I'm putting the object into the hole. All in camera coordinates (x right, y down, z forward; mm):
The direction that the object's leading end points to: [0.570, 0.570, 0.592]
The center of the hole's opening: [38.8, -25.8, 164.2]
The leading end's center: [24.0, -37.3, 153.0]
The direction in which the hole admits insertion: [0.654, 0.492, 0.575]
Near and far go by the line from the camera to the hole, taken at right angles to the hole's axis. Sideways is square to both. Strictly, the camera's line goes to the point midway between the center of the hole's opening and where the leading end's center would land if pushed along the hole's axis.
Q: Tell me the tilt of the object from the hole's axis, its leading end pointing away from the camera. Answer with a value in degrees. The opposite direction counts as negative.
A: -1
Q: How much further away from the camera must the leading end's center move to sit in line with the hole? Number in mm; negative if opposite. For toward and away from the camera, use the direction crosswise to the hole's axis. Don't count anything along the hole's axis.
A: -1.6
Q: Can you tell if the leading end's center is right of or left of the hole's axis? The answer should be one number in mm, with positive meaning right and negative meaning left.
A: -0.2
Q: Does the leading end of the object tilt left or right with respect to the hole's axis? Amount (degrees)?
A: Left, 7°
